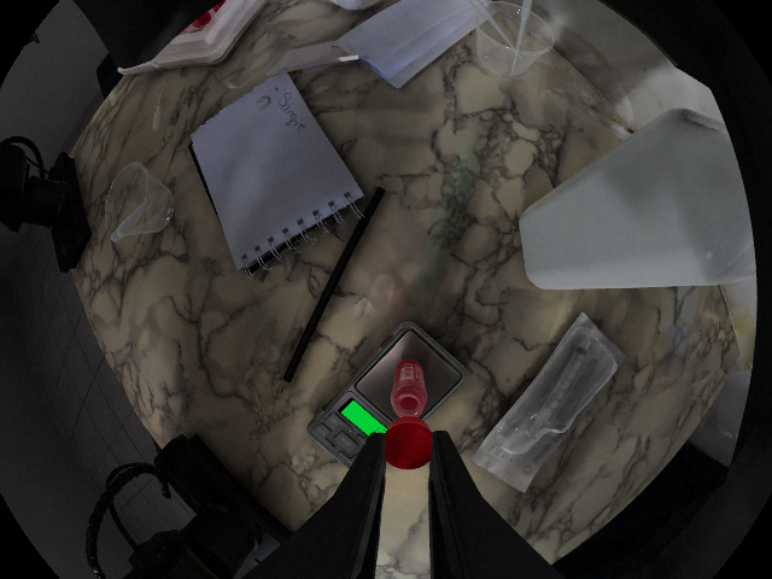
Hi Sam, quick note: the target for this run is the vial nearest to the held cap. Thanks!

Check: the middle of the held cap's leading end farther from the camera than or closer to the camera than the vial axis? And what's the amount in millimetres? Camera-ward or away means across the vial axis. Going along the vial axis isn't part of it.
5.0 mm closer
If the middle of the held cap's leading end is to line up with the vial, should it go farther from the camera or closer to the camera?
Farther
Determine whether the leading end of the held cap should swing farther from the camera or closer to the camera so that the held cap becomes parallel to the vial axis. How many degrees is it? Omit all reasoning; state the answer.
1° closer
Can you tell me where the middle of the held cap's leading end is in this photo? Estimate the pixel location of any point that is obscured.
(408, 436)
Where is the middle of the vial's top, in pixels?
(408, 405)
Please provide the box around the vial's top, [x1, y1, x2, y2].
[392, 391, 424, 420]
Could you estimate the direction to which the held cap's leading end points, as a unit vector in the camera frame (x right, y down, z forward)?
[0.08, 0.02, 1.00]
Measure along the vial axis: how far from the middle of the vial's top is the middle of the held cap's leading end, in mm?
41.2 mm
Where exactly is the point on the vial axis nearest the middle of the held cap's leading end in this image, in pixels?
(408, 447)
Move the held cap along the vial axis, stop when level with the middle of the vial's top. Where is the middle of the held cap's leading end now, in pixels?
(408, 396)
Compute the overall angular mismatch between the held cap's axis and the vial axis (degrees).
1
